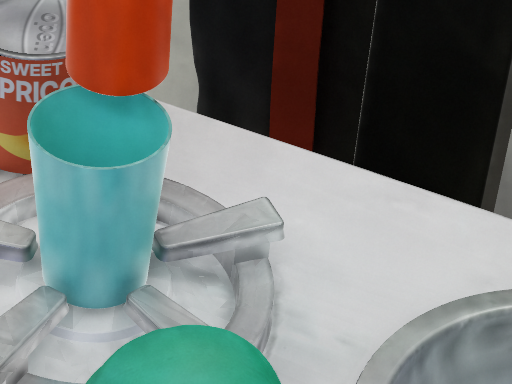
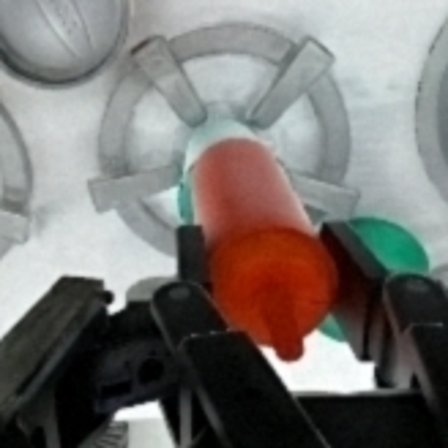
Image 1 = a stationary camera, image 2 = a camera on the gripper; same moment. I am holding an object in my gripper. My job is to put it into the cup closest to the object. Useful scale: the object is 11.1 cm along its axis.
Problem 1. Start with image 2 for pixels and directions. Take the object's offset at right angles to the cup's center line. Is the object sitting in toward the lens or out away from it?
in
